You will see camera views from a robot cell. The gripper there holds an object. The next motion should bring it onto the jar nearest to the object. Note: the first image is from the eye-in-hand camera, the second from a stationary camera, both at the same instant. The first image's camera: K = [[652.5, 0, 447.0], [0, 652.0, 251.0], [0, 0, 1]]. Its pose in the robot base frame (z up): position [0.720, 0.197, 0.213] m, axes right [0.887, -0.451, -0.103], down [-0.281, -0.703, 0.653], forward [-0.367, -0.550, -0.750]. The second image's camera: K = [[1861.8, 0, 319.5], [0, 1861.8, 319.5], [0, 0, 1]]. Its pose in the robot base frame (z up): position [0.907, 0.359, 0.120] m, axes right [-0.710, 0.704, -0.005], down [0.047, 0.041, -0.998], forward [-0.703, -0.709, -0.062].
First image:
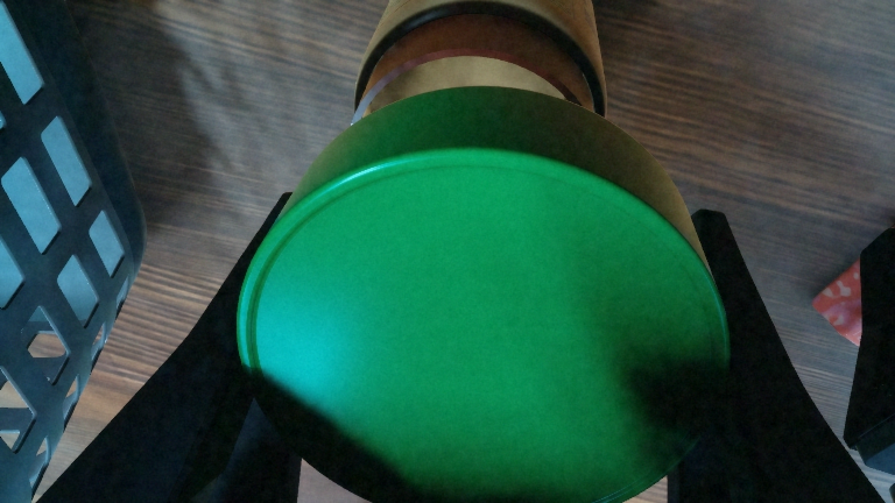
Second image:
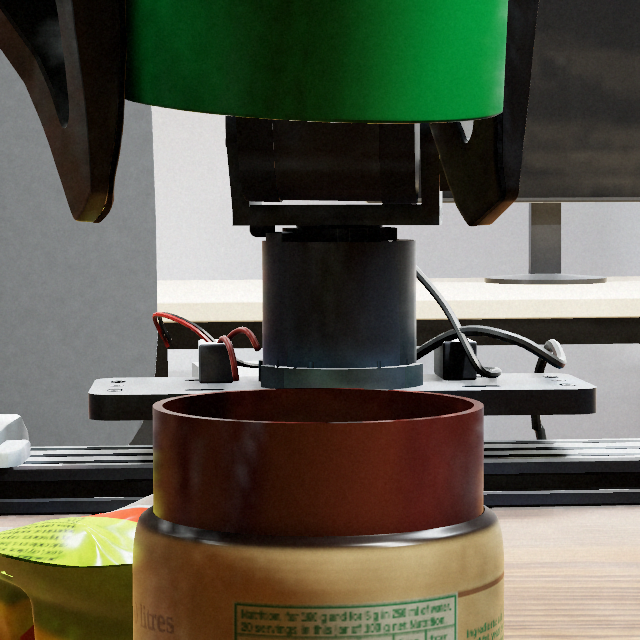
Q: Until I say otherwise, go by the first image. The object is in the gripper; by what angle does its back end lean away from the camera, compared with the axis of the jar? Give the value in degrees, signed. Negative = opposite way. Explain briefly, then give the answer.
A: If it were straight, the object would be seen about 44° from end-on
It's seen about 35° from end-on
Its back end leans 44 - 35 = 9° toward the camera, so its leading end points away from the camera
=> -9
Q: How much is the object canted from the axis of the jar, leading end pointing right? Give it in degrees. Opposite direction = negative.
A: +1
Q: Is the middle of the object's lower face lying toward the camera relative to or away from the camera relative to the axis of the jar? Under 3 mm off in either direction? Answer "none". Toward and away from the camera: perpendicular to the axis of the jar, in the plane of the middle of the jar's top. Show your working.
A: The first image: leading end at [483, 287], jar at [470, 168]
The second image: leading end at [308, 100], jar at [318, 403]
Let g be the gap along the axis, d the offset away from the first image's camera, and s the offset to the right in the first image
s ≈ 5.0 mm
In the first image it looks 18.4 mm out along the axis: 0.56 g + 0.83 d - 0.02 s = 18.4
In the second image it looks 51.3 mm out along the axis: 0.99 g + 0.1 d - 0.03 s = 51.3
Solving: g = 53.4 mm, d = -13.7 mm
=> Toward
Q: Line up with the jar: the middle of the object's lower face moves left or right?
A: Left
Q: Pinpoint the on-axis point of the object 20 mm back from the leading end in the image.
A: [474, 371]
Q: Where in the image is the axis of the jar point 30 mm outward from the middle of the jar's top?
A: [458, 251]
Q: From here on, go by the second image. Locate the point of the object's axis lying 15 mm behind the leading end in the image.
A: [312, 10]
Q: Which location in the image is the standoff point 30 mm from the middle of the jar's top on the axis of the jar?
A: [317, 235]
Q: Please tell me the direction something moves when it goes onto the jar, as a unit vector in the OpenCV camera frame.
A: [0.00, 1.00, 0.06]
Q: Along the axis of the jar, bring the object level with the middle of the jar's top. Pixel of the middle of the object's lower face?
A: [309, 412]
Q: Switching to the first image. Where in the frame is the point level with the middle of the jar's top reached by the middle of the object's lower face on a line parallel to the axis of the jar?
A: [498, 120]
